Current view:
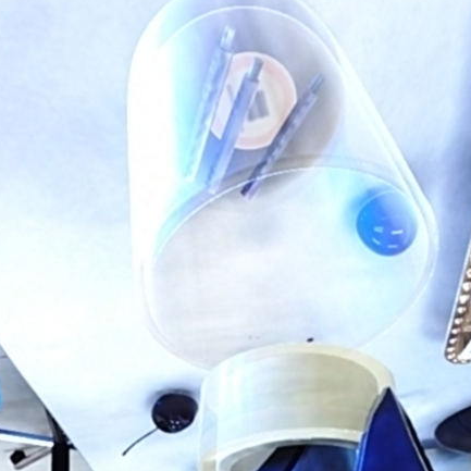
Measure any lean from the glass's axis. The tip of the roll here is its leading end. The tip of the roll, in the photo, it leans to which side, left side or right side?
right
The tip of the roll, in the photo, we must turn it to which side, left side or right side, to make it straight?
left
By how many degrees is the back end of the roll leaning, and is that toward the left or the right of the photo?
11°, toward the left.
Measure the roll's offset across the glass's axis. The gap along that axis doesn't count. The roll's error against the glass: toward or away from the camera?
Toward
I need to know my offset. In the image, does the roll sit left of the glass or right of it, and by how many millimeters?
Left of it, 5.3 mm
